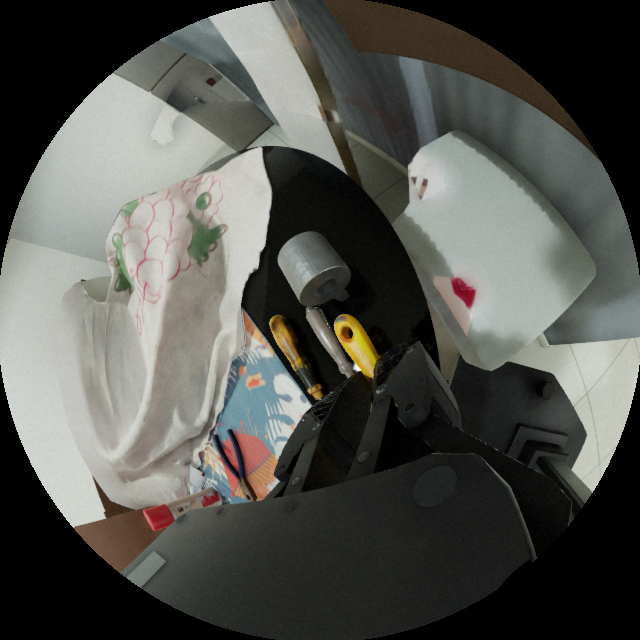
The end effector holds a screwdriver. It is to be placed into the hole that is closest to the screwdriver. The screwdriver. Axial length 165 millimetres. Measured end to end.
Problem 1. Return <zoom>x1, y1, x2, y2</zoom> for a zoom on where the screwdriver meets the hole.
<zoom>250, 240, 400, 390</zoom>
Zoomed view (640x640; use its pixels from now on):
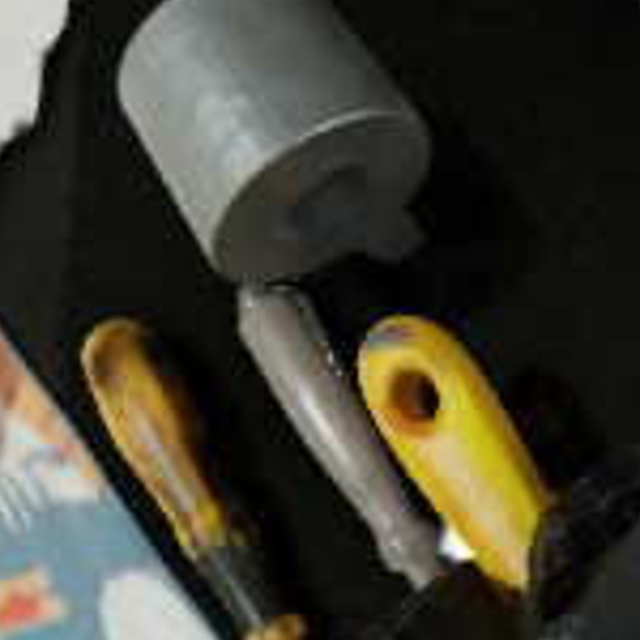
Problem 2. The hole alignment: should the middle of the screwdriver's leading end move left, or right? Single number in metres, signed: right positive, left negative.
0.003
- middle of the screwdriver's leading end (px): (380, 324)
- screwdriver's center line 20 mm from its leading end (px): (440, 417)
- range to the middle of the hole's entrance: 17.6 cm
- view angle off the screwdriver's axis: 67.6°
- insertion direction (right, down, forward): [-0.47, -0.80, 0.37]
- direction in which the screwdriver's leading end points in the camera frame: [-0.47, -0.78, 0.41]
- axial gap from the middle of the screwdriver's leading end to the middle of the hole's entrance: 0.026 m
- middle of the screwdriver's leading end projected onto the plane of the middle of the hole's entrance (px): (310, 215)
